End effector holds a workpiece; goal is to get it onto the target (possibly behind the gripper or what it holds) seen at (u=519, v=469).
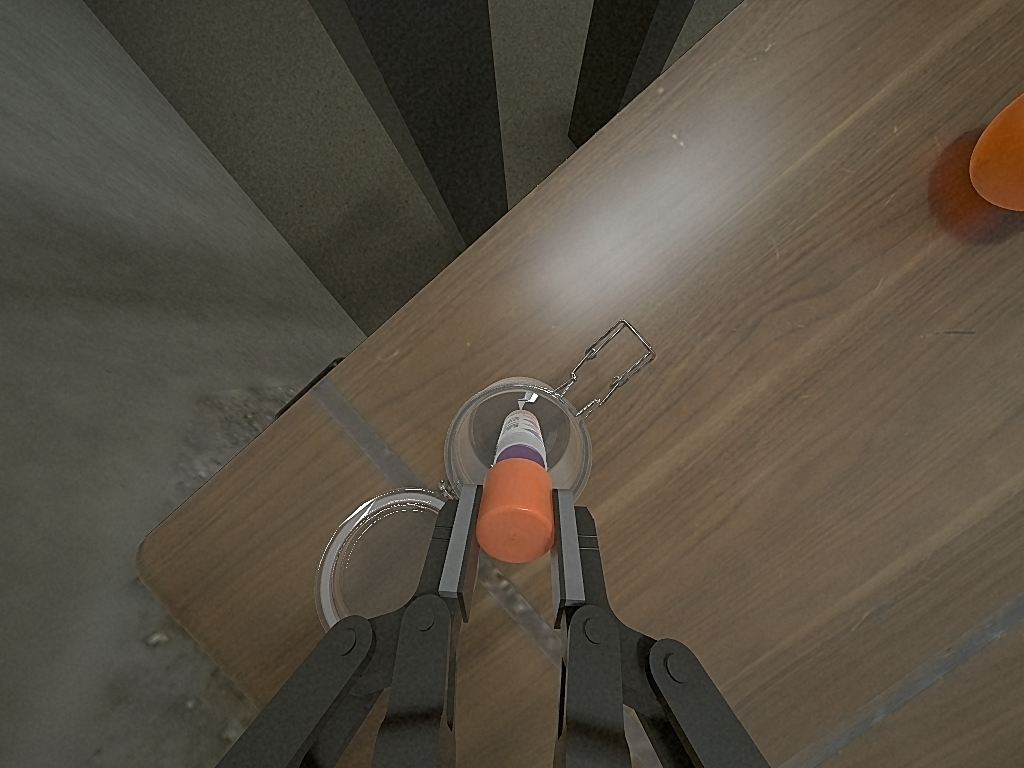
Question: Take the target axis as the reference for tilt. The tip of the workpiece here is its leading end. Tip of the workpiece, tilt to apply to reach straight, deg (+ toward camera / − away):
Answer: -21.6°

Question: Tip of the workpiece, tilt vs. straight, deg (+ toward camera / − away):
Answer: 21.6°
